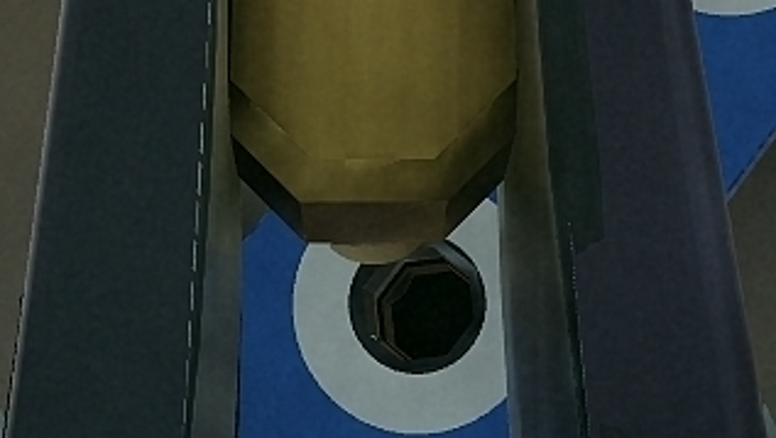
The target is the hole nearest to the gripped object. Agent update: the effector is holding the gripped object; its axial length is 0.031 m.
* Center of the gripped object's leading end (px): (373, 209)
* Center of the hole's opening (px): (416, 301)
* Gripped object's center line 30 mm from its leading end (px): (373, 30)
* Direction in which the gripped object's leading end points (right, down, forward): [0.00, 0.43, 0.90]
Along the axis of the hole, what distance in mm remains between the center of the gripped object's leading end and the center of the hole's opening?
Unclear when looking along the axis: probably 28 to 43 mm. A side view would settle it.
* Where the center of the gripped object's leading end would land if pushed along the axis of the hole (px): (426, 265)
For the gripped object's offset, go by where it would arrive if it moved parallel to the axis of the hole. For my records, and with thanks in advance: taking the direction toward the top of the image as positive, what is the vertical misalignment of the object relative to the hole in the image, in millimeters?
+3 mm
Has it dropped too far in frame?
No
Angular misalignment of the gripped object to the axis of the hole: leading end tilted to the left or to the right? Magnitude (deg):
Left, 7°
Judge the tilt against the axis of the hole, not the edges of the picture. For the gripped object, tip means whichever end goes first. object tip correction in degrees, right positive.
7
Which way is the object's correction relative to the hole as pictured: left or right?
Left
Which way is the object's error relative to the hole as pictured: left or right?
Right
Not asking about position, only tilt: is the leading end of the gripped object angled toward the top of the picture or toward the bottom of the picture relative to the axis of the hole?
Down
